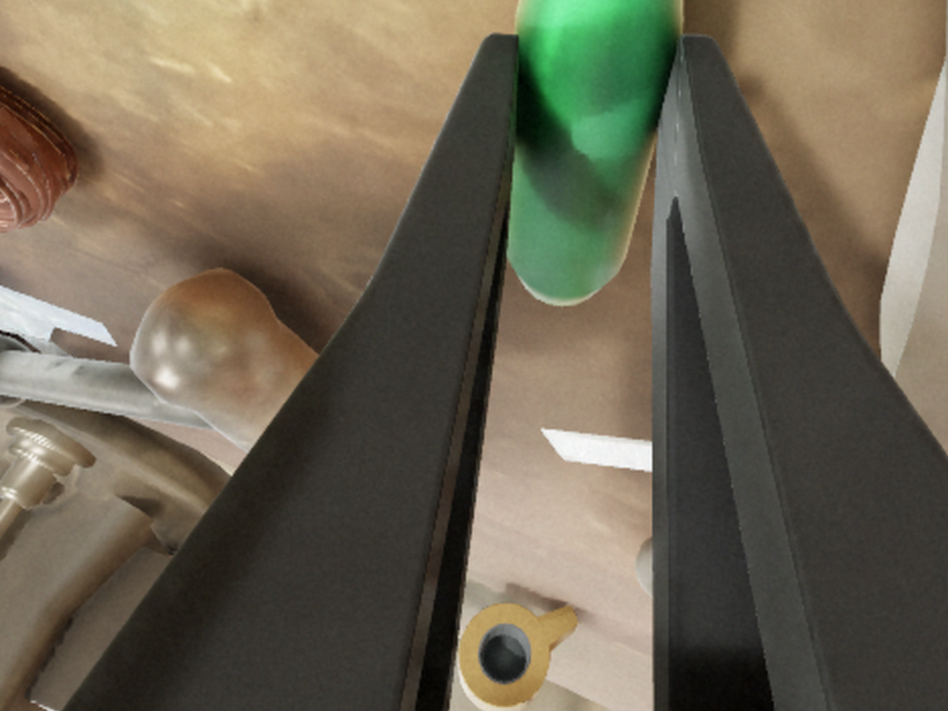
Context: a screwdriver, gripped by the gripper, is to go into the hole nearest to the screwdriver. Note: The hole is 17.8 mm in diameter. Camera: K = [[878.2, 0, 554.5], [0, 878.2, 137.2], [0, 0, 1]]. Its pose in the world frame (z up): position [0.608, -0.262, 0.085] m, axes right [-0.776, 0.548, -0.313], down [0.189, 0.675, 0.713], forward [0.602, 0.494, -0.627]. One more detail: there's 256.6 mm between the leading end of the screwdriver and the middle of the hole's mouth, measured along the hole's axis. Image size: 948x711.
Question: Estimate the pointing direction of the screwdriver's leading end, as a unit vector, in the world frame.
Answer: [0.65, 0.76, -0.06]
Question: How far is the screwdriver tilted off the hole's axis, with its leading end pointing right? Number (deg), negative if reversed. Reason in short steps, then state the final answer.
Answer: Leading end at (560, 269)
30 mm back along its center line: (579, 151)
If it were straight, that would be at (583, 139)
The difference has a component of 4.3 px left
At about 8.32 px/mm, that's 4.3 / 8.32 = 0.5 mm
Its back end leans asin(0.5 / 30) = 1° that way, so its leading end points right
=> 1
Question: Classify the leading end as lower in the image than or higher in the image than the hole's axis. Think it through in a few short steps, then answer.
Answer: Leading end at (560, 269), hole at (504, 653)
Gap along the axis ≈ 256.6 mm
Pushed straight in, it lands at (498, 631)
Its miss has a component of 22.1 px up in the image
Scale that way ≈ 3.09 px/mm
Offset = 22.1 / 3.09 = 7.2 mm
=> higher
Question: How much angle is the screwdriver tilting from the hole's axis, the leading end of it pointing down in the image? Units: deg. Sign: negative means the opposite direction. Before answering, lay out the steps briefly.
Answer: Leading end at (560, 269)
30 mm back along its center line: (579, 151)
If it were straight, that would be at (583, 139)
The difference has a component of 11.5 px down in the image
At about 6.48 px/mm, that's 11.5 / 6.48 = 1.8 mm
Its back end leans asin(1.8 / 30) = 3° that way, so its leading end points up in the image
=> -3
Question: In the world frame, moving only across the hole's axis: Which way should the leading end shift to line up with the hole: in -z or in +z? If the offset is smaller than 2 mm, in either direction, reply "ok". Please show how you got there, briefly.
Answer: Move right ≈ 2.7 mm, along [-0.72, 0.62, -0.31]
Move down in the image ≈ 7.2 mm, along [-0.24, 0.20, 0.95]
z: 2.7 × -0.31 + 7.2 × 0.95 = 6.0 mm
=> +z
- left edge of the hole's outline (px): (480, 652)
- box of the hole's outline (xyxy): [480, 626, 528, 681]
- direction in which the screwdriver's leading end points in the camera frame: [-0.07, 0.59, 0.80]
